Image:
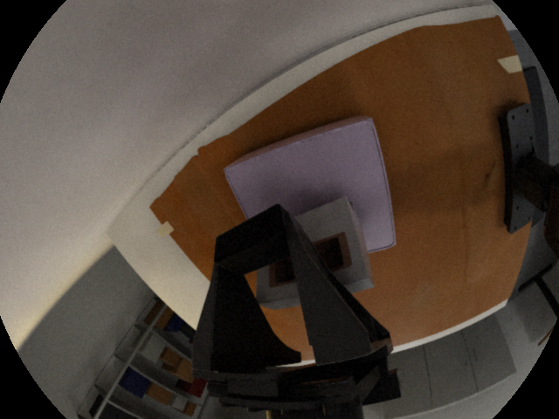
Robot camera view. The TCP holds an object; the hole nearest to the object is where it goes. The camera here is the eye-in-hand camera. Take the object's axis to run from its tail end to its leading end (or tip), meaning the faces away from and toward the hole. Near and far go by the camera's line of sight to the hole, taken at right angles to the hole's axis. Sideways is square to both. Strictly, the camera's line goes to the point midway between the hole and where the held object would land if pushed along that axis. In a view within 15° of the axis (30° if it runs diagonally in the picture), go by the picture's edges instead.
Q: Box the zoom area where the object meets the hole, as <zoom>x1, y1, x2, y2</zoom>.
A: <zoom>230, 160, 390, 320</zoom>
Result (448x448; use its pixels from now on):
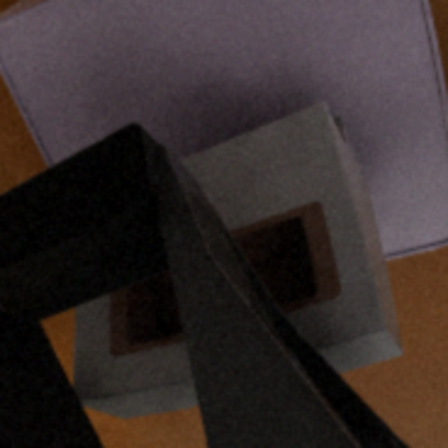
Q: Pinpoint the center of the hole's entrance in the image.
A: [212, 283]
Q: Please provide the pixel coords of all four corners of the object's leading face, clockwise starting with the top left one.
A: [31, 258], [198, 179], [214, 253], [31, 326]
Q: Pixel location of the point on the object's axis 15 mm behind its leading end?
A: [71, 230]
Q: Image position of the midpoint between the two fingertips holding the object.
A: [73, 206]
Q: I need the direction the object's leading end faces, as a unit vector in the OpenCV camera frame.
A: [0.55, 0.53, 0.65]
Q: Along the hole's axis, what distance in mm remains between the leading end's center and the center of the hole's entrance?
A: 25.9 mm
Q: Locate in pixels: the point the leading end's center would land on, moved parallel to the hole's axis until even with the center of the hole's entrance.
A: [168, 295]
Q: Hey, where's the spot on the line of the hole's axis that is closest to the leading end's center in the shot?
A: [160, 242]
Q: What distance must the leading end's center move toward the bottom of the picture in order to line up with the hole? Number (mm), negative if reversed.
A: -9.3
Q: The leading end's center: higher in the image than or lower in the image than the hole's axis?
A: lower
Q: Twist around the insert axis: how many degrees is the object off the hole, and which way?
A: 5.3°, counterclockwise
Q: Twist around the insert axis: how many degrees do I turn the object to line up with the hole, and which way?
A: 5.3°, clockwise
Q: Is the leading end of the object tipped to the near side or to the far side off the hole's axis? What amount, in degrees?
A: near side, 0.1 degrees
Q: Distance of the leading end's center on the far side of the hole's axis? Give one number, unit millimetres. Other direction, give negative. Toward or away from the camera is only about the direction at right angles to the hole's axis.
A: 9.5
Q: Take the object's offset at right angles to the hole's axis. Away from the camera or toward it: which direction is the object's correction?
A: Toward the camera.
